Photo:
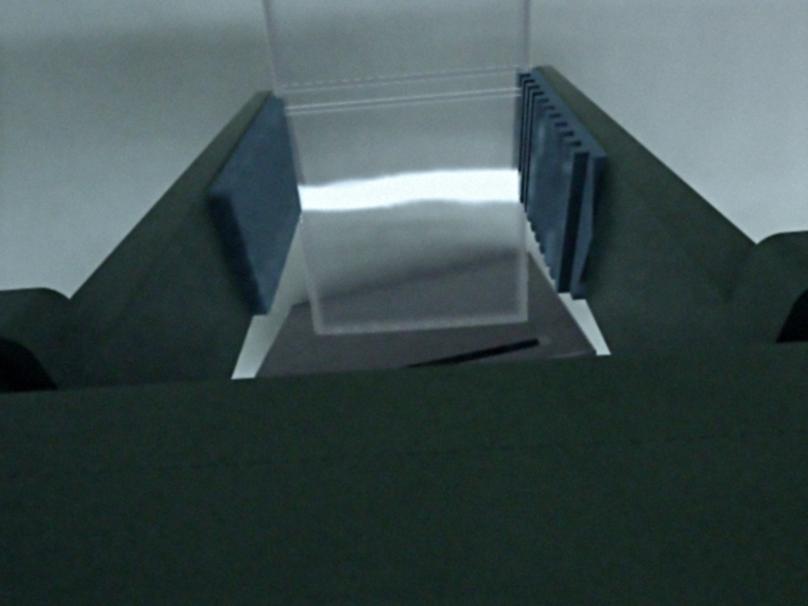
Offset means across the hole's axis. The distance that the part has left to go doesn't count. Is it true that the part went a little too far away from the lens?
Yes
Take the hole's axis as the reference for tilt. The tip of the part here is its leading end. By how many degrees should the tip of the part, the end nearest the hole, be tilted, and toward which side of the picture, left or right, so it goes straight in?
9° to the right
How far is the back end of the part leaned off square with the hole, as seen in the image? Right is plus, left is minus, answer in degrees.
9°
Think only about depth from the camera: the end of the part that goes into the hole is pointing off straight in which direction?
Away from the camera
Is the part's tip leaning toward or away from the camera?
It's leaning away from the camera.
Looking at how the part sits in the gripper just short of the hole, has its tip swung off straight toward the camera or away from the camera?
Its tip has swung 2° away from the camera.
